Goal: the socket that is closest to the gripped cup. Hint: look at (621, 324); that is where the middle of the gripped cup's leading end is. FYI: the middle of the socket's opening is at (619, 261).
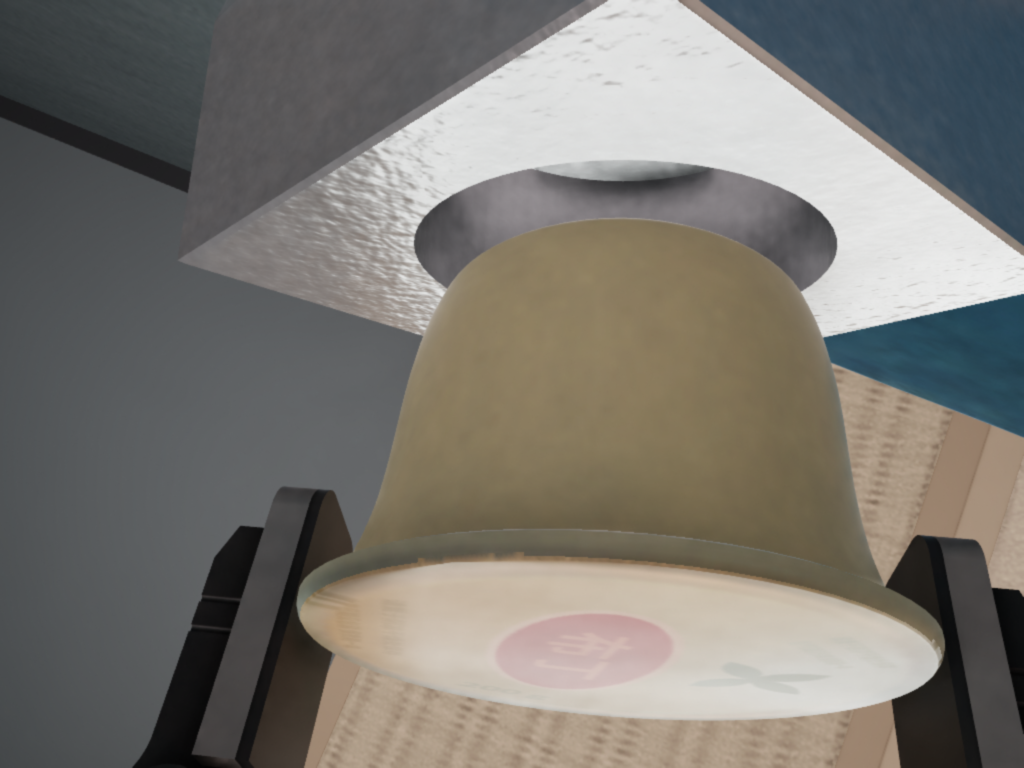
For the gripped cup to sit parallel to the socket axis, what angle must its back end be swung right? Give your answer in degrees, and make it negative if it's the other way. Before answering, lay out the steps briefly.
Leading end at (621, 324)
50 mm back along its center line: (606, 660)
If it were straight, that would be at (613, 670)
The difference has a component of 6.7 px left
At about 7.69 px/mm, that's 6.7 / 7.69 = 0.9 mm
Its back end leans asin(0.9 / 50) = 1° that way, so its leading end points right
=> 1

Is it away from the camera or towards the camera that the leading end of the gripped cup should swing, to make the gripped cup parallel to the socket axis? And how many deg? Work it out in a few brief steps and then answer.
If it were straight, the gripped cup would be seen about 71° from end-on
It's seen about 57° from end-on
Its back end leans 71 - 57 = 14° towards the camera, so its leading end points away from the camera
=> Towards, 14 deg
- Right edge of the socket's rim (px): (832, 263)
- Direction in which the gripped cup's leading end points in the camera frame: [0.09, -0.87, 0.48]
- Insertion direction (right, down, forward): [0.05, -0.96, 0.26]
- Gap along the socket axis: 10.1 mm
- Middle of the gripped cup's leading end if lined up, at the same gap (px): (618, 324)
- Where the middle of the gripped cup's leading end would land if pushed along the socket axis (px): (623, 262)
